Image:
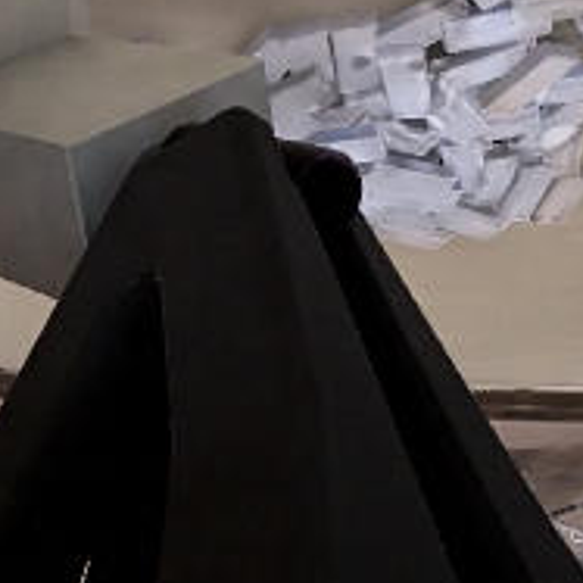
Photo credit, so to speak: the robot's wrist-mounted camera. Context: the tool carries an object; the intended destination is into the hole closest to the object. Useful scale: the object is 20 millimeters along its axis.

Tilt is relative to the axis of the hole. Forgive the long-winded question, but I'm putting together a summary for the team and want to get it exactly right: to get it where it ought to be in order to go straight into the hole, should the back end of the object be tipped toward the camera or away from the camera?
Away
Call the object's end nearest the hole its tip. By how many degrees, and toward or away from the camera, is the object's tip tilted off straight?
13.4 degrees, away from the camera.
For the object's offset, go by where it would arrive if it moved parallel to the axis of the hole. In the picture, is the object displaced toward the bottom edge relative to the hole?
No
